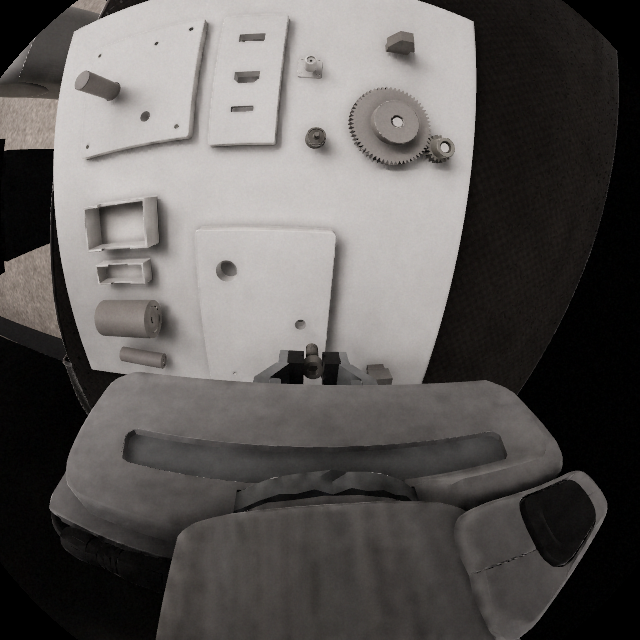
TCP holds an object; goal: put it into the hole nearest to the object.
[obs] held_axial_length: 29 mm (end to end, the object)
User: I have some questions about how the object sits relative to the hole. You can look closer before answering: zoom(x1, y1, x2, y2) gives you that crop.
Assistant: zoom(260, 300, 370, 410)
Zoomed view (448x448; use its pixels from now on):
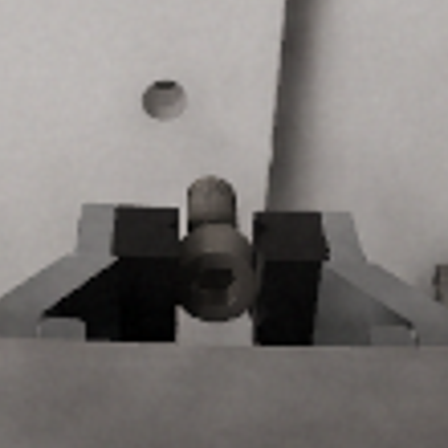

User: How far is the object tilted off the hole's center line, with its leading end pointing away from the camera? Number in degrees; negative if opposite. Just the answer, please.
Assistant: +4

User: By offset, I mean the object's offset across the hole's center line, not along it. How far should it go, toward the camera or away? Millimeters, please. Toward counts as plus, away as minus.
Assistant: -2 mm

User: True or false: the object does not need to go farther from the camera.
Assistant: False

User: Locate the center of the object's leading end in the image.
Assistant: x=211, y=196

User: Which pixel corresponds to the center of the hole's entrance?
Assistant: x=165, y=101

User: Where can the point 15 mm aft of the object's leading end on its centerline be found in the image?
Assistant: x=213, y=241

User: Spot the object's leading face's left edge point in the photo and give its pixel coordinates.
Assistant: x=187, y=197

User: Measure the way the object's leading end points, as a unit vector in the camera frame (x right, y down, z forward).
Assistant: [-0.05, -0.38, 0.92]

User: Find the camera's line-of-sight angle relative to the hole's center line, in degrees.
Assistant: 28

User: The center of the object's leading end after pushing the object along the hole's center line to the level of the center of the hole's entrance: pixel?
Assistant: x=202, y=88

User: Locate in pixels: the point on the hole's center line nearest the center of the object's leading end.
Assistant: x=167, y=211

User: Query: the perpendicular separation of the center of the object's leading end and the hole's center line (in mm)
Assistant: 8
